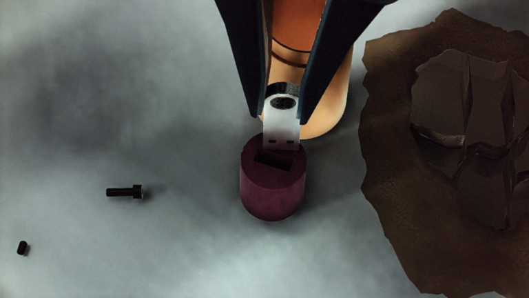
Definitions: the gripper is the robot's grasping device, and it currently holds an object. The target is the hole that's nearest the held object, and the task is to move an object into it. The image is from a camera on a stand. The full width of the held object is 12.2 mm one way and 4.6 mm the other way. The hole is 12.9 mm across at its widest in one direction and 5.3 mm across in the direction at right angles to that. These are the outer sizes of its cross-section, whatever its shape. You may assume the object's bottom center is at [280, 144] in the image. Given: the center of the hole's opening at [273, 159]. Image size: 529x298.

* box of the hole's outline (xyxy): [253, 147, 294, 172]
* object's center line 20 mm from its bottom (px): [282, 116]
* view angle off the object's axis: 28°
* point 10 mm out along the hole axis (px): [274, 146]
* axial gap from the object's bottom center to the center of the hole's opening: 1.7 mm
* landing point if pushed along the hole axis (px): [280, 146]
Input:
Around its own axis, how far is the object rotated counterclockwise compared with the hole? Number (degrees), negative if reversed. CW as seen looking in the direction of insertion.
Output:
18
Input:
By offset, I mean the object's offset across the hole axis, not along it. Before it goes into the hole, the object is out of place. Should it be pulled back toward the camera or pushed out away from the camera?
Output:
Pulled back
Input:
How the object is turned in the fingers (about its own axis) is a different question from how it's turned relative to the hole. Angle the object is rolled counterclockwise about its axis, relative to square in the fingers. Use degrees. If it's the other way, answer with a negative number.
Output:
9
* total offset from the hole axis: 5.6 mm
